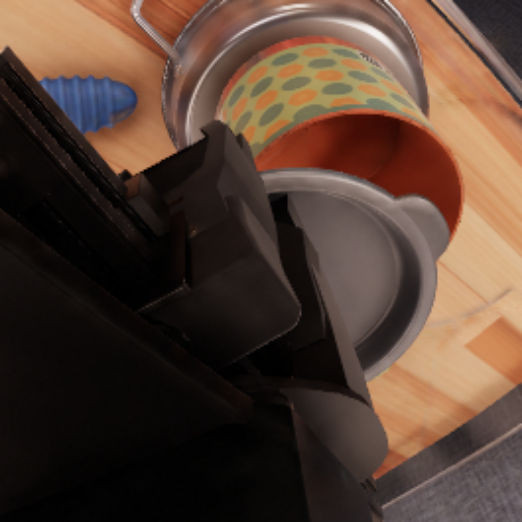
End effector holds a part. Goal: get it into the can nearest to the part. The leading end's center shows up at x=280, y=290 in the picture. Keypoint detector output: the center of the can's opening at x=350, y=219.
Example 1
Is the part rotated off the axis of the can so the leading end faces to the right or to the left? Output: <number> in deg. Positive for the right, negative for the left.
-1
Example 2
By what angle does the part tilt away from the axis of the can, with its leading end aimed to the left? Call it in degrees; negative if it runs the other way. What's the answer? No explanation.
1
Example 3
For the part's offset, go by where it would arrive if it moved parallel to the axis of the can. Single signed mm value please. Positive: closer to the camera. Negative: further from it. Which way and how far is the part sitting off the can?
9.9
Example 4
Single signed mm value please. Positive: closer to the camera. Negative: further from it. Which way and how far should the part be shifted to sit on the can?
-9.9
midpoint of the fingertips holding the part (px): x=212, y=202
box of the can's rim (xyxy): [233, 114, 460, 304]
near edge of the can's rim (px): x=325, y=117
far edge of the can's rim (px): x=369, y=300
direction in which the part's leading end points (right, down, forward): [-0.10, -0.68, 0.72]
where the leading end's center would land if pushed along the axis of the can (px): x=265, y=211
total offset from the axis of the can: 2.26 cm
